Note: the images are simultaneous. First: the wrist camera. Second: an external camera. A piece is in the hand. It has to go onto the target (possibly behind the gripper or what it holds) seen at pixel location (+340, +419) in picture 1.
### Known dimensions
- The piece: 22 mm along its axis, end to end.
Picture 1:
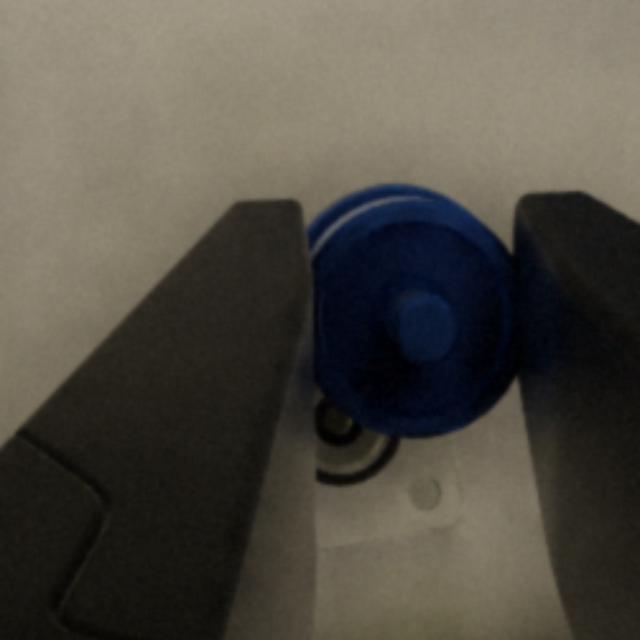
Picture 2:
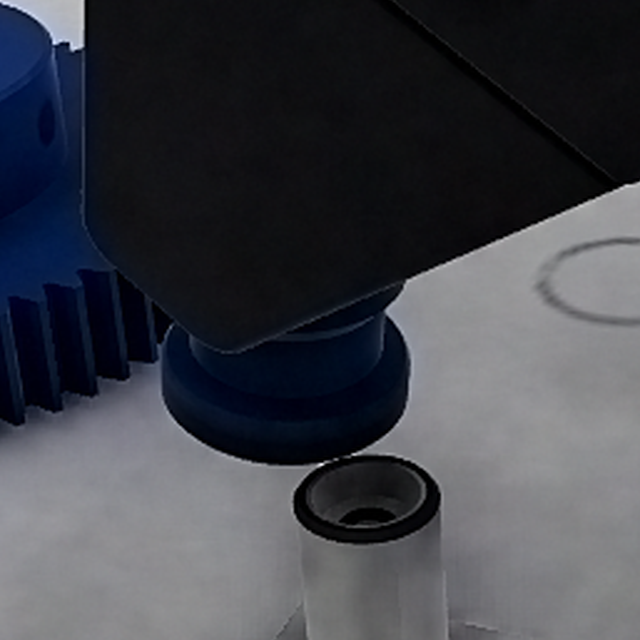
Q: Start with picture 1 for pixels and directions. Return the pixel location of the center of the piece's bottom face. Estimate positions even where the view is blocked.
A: (393, 296)

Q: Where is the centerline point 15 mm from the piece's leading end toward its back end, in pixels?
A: (414, 318)

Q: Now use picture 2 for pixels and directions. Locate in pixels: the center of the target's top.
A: (365, 492)

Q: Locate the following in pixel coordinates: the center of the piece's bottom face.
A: (284, 391)

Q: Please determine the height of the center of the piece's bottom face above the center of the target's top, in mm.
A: 2.7

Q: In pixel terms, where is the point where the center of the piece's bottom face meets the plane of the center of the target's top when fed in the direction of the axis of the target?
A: (287, 429)

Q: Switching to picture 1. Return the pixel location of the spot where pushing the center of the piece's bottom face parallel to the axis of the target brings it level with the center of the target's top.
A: (389, 299)

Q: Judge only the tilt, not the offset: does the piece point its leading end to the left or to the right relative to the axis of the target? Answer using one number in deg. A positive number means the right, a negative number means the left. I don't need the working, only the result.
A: 1

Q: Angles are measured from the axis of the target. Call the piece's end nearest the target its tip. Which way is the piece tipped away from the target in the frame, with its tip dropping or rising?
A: rising

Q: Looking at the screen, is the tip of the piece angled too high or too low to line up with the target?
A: Too high

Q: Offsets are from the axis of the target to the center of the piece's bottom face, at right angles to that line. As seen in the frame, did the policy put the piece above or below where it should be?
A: Above

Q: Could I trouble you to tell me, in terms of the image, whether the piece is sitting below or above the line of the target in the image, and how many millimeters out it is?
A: Above, 7.7 mm

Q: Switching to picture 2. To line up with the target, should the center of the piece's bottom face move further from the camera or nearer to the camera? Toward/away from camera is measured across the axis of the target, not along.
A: Nearer

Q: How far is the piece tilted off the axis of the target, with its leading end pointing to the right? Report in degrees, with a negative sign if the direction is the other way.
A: -6
